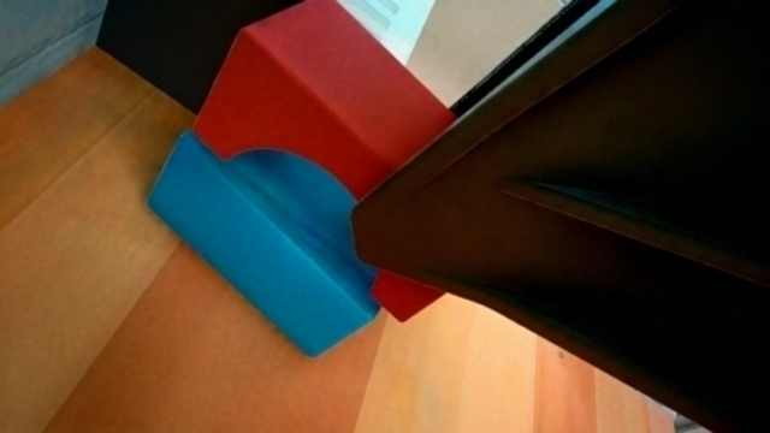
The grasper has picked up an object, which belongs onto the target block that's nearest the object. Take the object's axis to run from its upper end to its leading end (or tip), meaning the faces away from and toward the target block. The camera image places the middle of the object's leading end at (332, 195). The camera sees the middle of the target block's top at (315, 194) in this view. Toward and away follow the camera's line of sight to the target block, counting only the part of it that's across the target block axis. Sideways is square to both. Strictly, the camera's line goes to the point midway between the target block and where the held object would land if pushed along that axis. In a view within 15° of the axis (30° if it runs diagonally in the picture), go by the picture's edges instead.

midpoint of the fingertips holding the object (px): (387, 194)
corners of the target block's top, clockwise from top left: (179, 132), (264, 85), (425, 243), (375, 319)
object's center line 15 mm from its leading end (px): (366, 157)
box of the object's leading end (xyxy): [189, 81, 446, 325]
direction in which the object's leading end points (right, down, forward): [-0.55, 0.51, 0.67]
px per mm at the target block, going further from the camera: 3.0
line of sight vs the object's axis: 45.8 degrees
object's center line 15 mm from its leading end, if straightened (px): (367, 157)
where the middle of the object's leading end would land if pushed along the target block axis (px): (327, 200)

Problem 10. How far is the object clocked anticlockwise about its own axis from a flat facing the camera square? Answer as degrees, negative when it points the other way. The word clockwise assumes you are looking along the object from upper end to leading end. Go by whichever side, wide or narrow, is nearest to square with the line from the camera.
-1.4

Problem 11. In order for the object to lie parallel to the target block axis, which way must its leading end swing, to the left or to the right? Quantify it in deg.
0.9 degrees left

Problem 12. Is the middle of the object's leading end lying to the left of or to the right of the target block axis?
right

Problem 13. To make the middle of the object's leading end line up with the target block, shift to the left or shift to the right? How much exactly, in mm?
3 mm left

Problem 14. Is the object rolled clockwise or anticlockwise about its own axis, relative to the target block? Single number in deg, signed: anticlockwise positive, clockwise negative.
0.9
